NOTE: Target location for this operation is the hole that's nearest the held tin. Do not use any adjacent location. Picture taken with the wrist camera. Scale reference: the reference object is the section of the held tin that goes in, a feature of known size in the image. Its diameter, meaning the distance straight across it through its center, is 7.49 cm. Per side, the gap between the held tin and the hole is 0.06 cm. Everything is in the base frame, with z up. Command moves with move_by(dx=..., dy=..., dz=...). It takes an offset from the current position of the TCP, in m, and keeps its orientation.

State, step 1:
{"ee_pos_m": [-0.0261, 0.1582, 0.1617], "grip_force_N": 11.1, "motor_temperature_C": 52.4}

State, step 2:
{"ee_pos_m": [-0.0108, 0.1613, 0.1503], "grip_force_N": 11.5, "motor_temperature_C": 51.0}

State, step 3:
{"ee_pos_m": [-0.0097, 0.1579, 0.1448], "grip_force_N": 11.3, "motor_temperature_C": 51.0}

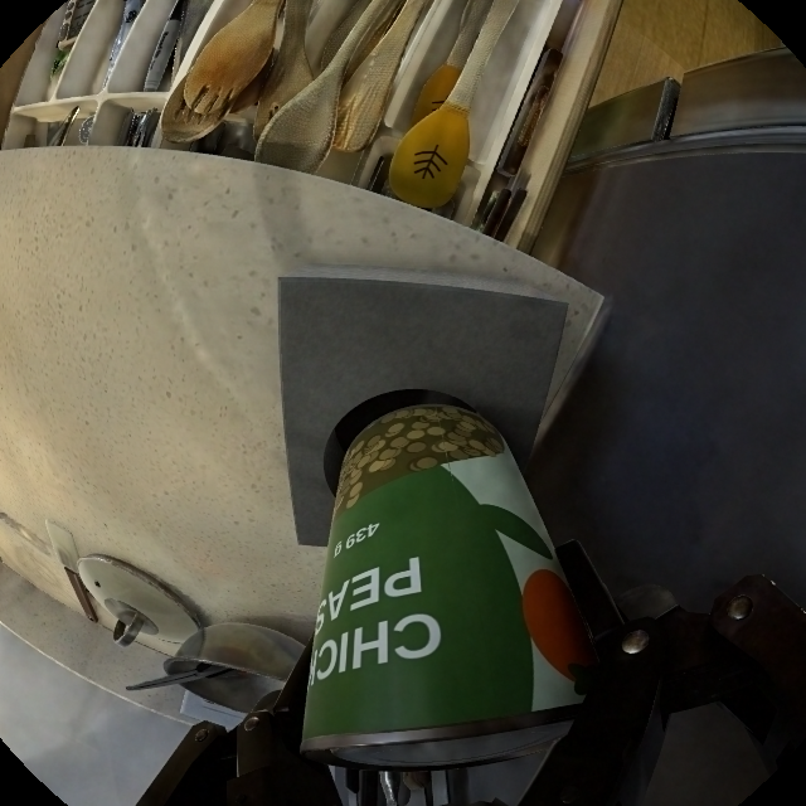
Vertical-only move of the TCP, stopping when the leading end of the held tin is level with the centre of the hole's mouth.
move_by(dx=0.0000, dy=0.0000, dz=-0.0026)
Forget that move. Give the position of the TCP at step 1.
[-0.0261, 0.1582, 0.1617]
